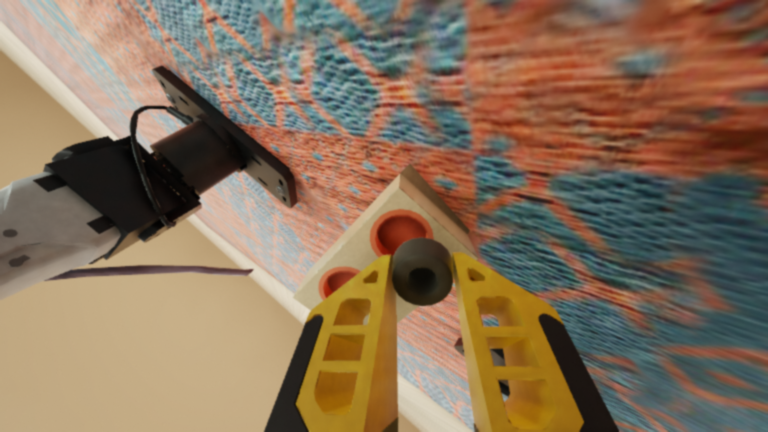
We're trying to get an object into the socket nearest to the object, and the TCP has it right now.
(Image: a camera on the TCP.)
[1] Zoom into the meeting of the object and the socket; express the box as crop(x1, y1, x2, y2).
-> crop(360, 190, 500, 330)
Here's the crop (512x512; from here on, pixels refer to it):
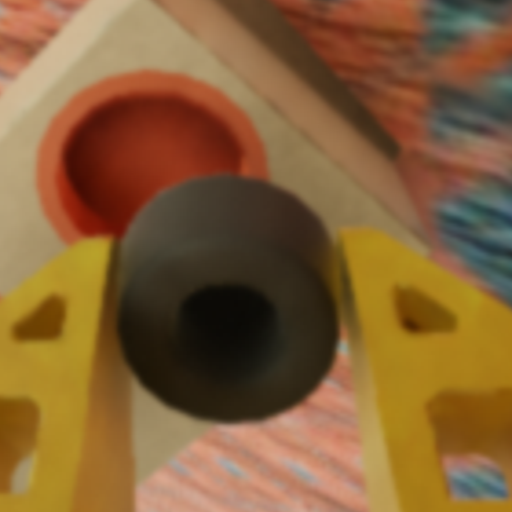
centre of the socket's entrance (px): [151, 179]
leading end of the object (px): [227, 269]
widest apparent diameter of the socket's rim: 191 px
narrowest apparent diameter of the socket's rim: 170 px
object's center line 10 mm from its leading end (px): [226, 316]
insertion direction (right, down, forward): [0.08, -0.37, 0.93]
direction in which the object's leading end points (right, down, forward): [0.13, -0.34, 0.93]
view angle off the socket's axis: 27 deg
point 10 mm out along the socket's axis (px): [149, 213]
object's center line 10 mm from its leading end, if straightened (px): [232, 319]
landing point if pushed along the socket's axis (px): [217, 177]
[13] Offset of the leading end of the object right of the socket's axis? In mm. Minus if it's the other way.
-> 9.3
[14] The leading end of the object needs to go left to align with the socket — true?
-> yes
